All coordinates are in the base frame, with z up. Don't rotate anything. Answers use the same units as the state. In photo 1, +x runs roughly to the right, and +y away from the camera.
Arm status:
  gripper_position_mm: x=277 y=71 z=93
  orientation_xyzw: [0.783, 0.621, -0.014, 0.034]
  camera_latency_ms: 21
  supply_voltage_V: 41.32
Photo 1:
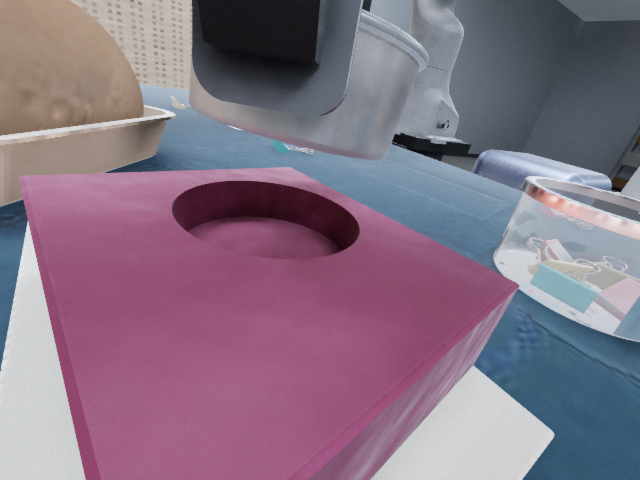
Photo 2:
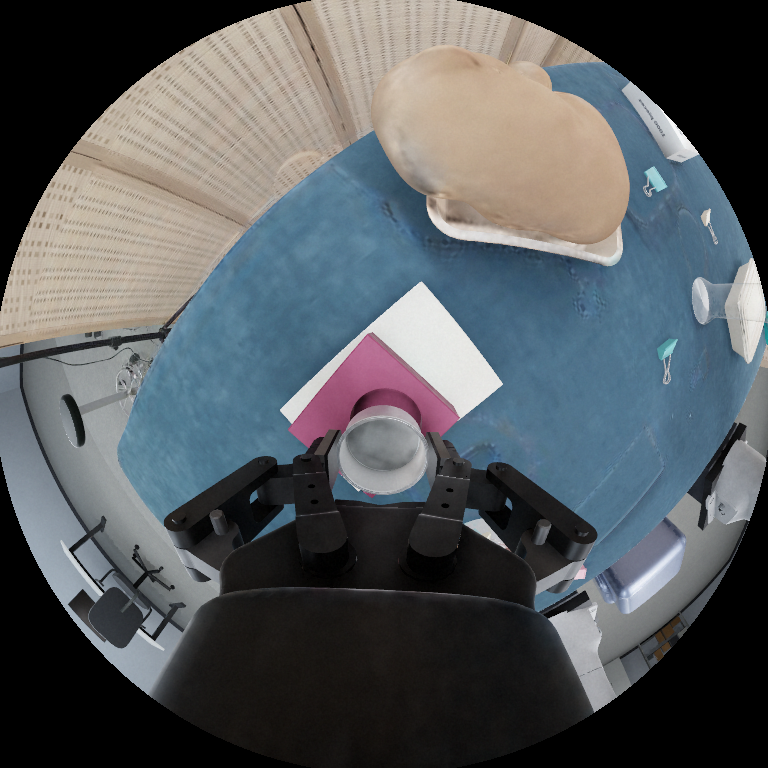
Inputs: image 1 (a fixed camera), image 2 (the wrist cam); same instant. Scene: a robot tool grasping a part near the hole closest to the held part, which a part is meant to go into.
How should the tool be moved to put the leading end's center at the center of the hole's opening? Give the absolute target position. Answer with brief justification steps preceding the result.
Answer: Now at x=277 y=71 z=93
Move by x=-3 y=0 z=-21
x: 277 - 3 = 274
y: 71 + 0 = 71
z: 93 - 21 = 72
Answer: x=274 y=71 z=72
